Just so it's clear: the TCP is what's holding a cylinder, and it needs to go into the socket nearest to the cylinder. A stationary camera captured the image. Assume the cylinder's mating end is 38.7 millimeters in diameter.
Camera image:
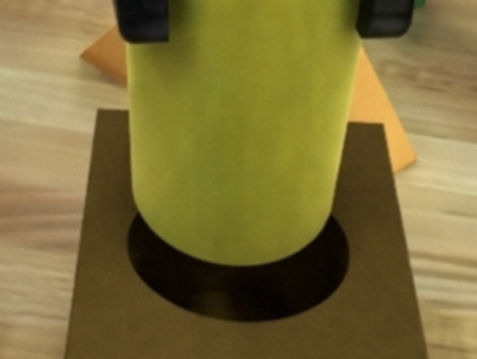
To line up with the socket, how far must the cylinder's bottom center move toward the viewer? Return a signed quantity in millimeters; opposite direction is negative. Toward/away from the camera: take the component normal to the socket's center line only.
11

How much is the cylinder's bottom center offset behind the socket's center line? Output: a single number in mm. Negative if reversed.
11

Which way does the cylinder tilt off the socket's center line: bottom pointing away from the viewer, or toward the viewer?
Away

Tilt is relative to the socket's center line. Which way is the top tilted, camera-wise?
Toward the camera.

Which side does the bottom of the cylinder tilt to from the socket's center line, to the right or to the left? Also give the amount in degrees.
Left, 1°
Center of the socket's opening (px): (240, 244)
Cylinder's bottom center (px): (234, 187)
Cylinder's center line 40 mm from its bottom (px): (249, 14)
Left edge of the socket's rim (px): (125, 237)
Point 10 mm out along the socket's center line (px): (242, 201)
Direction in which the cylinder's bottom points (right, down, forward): [-0.14, 0.55, 0.82]
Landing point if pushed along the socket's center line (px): (233, 209)
